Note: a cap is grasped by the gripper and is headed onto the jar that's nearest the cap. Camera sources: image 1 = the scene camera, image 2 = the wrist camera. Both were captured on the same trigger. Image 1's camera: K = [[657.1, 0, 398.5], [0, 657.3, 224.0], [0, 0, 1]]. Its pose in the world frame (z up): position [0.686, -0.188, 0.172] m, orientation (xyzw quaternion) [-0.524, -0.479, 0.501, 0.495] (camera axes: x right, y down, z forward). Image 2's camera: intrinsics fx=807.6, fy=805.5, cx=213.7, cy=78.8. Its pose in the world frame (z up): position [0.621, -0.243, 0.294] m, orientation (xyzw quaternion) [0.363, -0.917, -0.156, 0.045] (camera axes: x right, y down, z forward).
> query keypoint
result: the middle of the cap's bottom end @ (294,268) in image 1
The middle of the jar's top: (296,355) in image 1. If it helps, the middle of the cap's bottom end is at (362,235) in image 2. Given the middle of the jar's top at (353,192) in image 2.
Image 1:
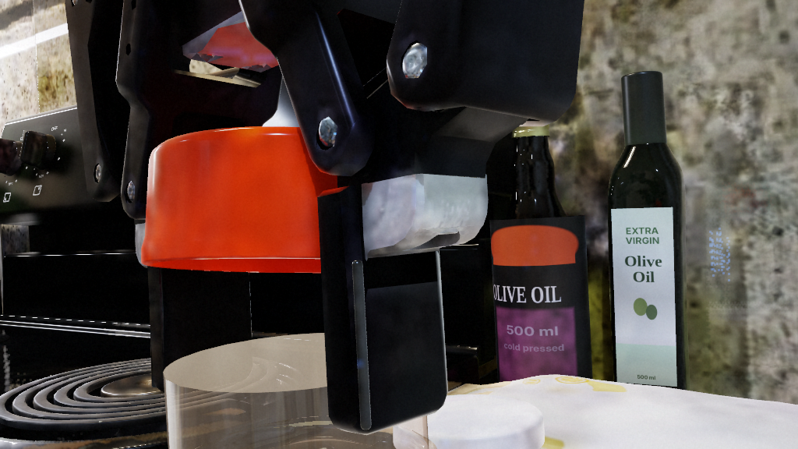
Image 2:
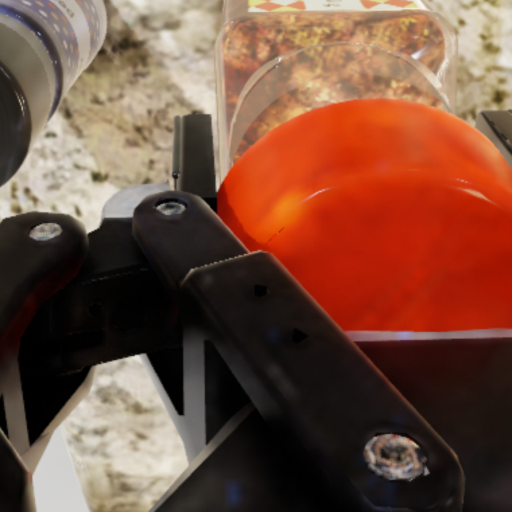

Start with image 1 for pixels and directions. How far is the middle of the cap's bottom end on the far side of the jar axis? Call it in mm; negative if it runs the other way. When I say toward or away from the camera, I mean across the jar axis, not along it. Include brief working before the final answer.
Image 1: leading end at (294,268), jar at (296,355)
Image 2: leading end at (362,235), jar at (353,192)
Let g be the gap along the axis, d the offset away from image 1's camera, and s the offset to the right in image 1
s ≈ 0.4 mm
In image 1 it looks 17.2 mm out along the axis: 0.98 g + 0.19 d = 17.2
In image 2 it looks 8.0 mm out along the axis: 0.46 g + 0.71 d + 0.53 s = 8.0
Solving: g = 17.6 mm, d = -0.5 mm
Answer: -0.5

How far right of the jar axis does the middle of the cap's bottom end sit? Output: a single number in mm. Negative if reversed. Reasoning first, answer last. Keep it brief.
Leading end at (294,268), jar at (296,355)
Gap along the axis ≈ 17.6 mm
Pushed straight on, it lands at (298,355)
Its miss has a component of 2.1 px right
Scale that way ≈ 5.05 px/mm
Offset = 2.1 / 5.05 = 0.4 mm
Answer: 0.4

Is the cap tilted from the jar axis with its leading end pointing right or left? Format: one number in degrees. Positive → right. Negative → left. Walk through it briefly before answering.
Leading end at (294,268)
20 mm back along its center line: (295,169)
If it were straight, that would be at (288,168)
The difference has a component of 6.5 px right
At about 5.02 px/mm, that's 6.5 / 5.02 = 1.3 mm
Its rear end leans asin(1.3 / 20) = 4° that way, so its leading end points left
Answer: -4

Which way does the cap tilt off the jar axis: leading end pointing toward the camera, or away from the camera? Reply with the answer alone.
toward
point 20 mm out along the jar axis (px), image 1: (291,256)
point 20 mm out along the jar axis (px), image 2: (368,242)
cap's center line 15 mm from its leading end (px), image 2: (379,290)
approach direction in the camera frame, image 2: [0.03, -0.32, 0.95]
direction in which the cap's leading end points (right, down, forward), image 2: [-0.02, -0.43, 0.90]
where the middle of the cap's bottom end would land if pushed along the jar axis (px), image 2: (350,192)

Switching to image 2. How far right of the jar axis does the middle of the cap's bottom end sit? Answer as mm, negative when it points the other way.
-0.7
